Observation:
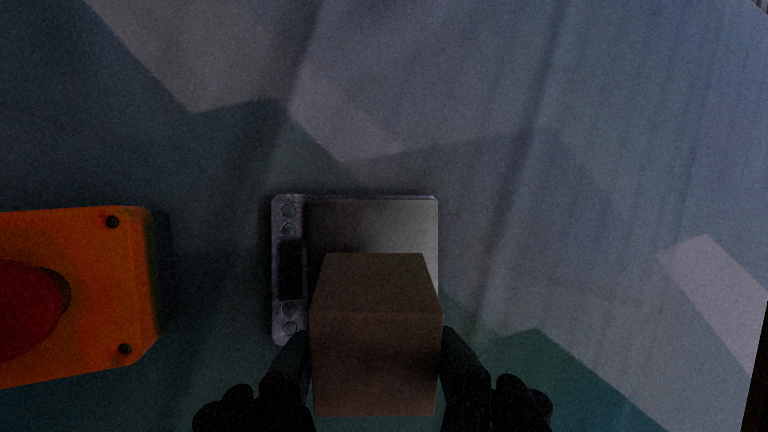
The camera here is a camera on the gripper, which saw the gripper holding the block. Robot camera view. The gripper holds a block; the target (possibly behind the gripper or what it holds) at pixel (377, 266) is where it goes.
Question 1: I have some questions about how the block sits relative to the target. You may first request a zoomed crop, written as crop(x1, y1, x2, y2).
crop(210, 102, 540, 432)
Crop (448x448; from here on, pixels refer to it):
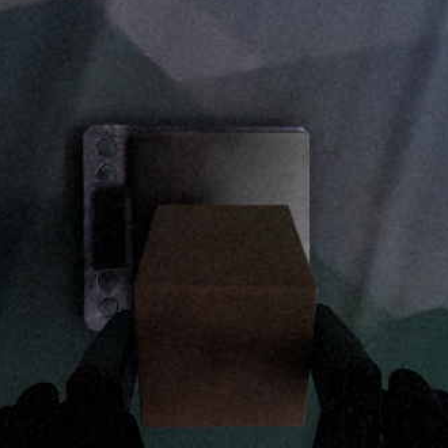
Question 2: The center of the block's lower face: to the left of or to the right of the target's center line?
Left
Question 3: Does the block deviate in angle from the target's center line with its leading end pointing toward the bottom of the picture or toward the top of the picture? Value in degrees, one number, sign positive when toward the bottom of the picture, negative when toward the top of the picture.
-18
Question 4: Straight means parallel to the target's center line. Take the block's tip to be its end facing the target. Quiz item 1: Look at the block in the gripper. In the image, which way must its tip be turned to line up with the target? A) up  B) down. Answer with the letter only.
B
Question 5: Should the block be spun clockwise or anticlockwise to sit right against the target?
clockwise
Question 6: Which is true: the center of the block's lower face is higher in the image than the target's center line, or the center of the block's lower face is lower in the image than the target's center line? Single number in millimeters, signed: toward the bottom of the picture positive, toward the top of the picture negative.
13
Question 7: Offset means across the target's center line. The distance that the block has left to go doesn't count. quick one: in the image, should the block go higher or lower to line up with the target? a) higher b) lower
a
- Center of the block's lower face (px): (222, 262)
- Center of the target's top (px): (227, 222)
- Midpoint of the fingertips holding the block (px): (223, 311)
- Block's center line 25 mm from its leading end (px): (223, 295)
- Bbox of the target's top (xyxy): [130, 129, 311, 326]
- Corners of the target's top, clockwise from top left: (130, 129), (310, 130), (311, 304), (132, 326)
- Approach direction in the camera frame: [-0.30, -0.01, 0.95]
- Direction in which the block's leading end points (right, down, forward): [-0.05, -0.33, 0.94]
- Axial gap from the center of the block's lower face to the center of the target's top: 31 mm
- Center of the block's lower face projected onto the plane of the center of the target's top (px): (207, 248)
